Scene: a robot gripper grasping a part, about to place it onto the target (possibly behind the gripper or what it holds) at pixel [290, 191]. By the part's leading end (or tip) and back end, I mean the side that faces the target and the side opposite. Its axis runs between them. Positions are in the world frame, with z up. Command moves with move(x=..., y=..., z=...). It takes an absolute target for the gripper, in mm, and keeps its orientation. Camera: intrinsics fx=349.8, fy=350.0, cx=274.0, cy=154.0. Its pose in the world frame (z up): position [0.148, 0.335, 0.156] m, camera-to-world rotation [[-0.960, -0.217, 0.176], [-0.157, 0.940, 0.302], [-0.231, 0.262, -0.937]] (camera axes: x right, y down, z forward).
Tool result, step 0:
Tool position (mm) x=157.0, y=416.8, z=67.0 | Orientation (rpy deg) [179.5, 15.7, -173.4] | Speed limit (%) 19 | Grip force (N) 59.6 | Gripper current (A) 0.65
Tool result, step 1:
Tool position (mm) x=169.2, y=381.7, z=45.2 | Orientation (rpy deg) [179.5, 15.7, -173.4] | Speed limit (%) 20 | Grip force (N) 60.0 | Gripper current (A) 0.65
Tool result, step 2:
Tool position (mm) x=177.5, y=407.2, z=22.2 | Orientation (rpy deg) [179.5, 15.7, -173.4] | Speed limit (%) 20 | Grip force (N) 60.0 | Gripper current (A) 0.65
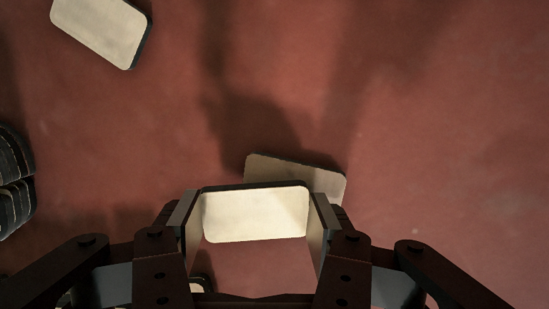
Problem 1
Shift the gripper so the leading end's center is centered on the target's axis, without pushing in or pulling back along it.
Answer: move(x=164.5, y=399.9, z=22.2)
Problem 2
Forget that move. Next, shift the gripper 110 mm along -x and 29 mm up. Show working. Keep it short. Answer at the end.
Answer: Now at x=177.5, y=407.2, z=22.2
Move by x=-110.0, y=0.0, z=29.0
x: 177.5 - 110.0 = 67.5
y: 407.2 + 0.0 = 407.2
z: 22.2 + 29.0 = 51.2
Answer: move(x=67.5, y=407.2, z=51.2)
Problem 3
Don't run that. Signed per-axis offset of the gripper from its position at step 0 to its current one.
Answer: x=20.5, y=-9.6, z=-44.8
